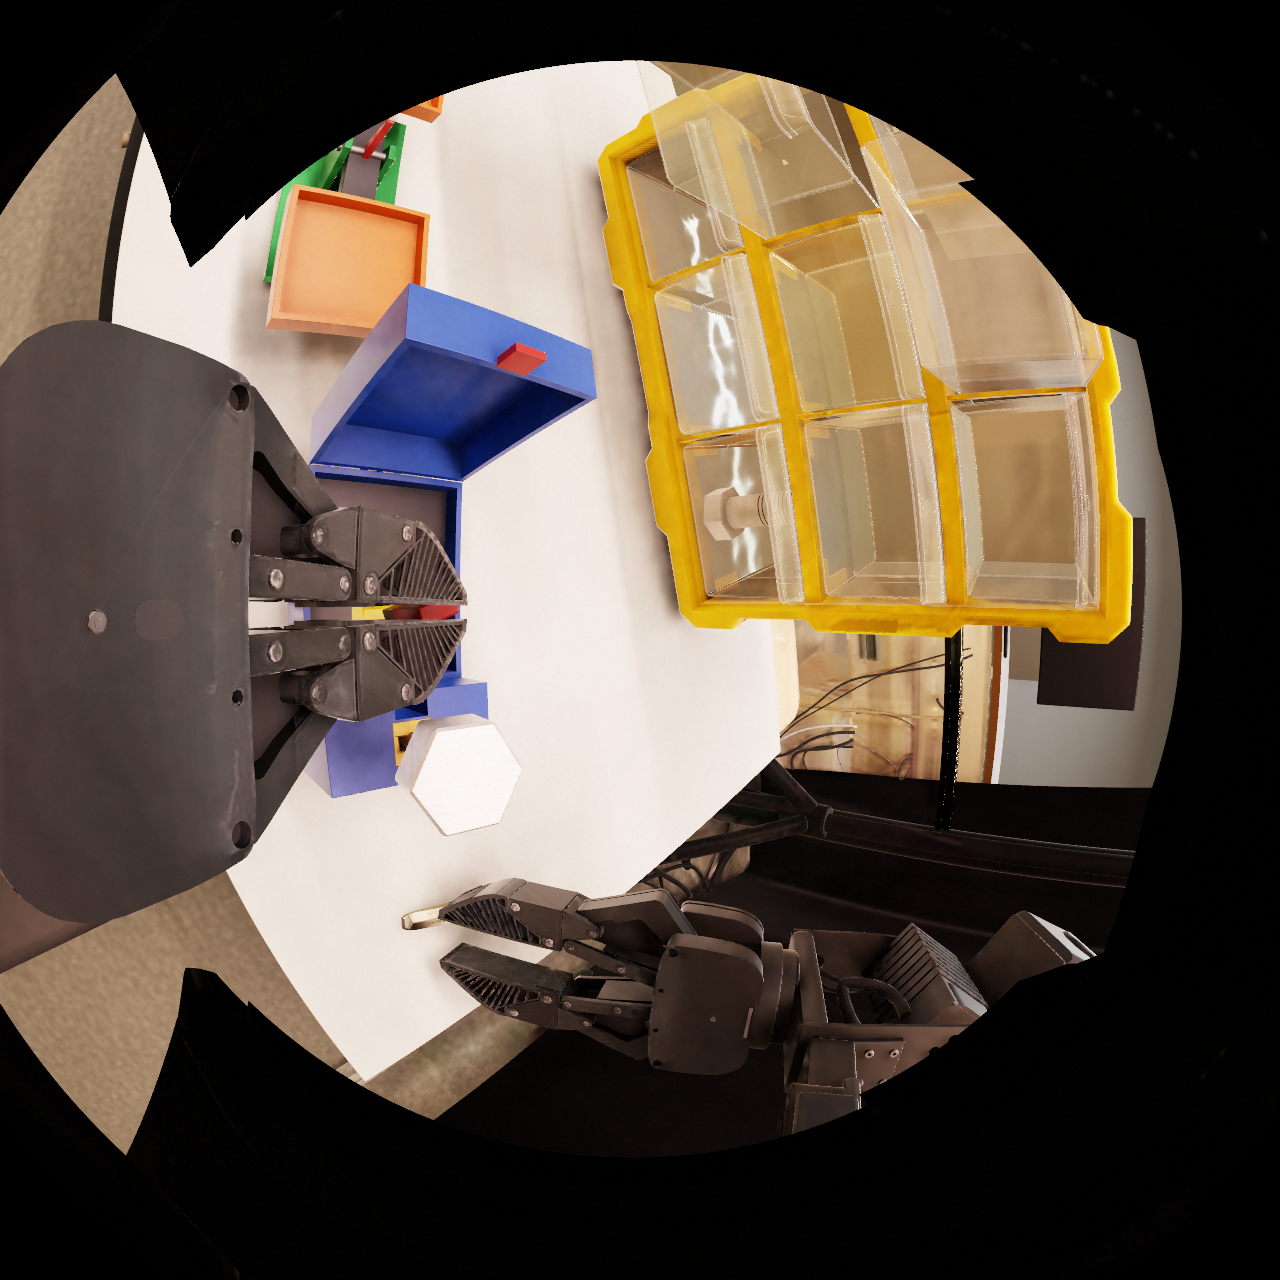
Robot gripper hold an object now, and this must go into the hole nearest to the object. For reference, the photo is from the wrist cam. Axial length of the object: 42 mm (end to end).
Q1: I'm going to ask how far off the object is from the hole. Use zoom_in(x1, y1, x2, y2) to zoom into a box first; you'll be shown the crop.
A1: zoom_in(340, 560, 460, 680)
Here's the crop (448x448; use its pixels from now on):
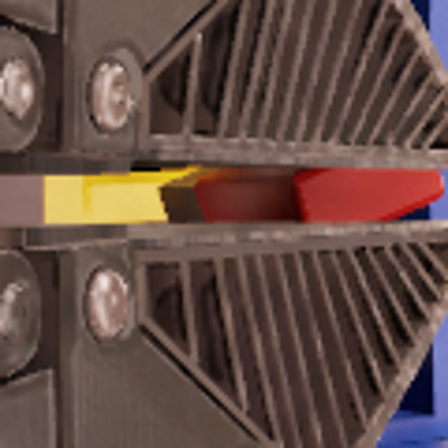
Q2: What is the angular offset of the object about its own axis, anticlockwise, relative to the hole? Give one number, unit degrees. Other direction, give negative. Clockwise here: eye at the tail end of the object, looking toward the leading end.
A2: +20
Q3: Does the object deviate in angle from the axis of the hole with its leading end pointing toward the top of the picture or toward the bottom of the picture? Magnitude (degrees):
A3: 0°
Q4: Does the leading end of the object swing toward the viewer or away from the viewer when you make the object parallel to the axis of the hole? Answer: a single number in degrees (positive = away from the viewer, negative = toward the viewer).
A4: -1
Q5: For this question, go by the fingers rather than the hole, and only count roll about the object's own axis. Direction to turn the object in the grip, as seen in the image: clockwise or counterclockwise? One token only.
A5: clockwise
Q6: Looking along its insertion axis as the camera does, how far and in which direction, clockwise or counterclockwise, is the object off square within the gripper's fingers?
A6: It's 20° counterclockwise off square in the fingers.
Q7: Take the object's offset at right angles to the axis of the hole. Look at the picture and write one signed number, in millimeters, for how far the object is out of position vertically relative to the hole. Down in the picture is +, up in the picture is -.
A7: +5 mm
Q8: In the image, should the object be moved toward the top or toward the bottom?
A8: Top
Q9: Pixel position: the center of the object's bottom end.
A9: (204, 187)
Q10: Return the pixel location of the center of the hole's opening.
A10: (142, 147)
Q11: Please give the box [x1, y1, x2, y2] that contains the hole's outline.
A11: [87, 114, 197, 180]
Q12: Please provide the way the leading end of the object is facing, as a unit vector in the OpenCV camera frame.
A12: [-0.75, -0.05, 0.66]
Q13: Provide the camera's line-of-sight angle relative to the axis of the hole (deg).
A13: 22°
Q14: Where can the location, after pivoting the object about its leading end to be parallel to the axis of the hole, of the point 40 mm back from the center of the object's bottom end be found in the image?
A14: (372, 185)
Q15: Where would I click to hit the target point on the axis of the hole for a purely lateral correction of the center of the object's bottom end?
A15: (204, 143)
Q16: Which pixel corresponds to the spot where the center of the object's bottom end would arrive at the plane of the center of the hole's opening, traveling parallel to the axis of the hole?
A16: (143, 187)
